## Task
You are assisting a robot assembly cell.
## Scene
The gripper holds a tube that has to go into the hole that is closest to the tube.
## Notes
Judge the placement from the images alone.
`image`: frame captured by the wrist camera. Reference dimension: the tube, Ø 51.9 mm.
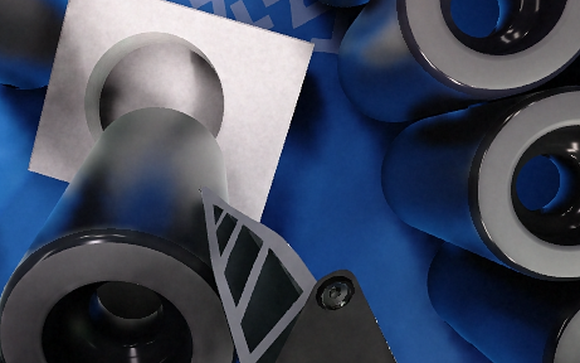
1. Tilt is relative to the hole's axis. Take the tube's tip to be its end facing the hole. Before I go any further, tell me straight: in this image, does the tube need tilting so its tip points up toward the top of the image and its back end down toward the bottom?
No
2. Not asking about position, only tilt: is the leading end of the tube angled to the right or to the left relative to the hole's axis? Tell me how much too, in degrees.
4.3 deg left
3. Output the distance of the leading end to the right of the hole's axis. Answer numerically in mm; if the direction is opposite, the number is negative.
2.9
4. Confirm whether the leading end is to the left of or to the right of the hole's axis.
Right
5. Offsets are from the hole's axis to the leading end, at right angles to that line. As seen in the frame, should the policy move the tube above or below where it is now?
Above
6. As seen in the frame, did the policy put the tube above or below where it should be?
Below
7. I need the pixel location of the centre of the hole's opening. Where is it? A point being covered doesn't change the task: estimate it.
x=153, y=105
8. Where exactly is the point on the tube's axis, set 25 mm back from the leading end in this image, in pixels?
x=152, y=197
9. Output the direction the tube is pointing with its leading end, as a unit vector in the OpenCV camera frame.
[0.00, -0.43, 0.90]
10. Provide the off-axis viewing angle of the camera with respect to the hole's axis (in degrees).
10.9
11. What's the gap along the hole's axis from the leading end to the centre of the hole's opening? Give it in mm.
Can't tell exactly when looking along the axis: about 0 to 19 mm. A side view would settle it.
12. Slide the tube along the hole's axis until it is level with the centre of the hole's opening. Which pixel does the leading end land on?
x=161, y=173
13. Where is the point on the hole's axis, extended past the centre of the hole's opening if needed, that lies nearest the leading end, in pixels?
x=149, y=103
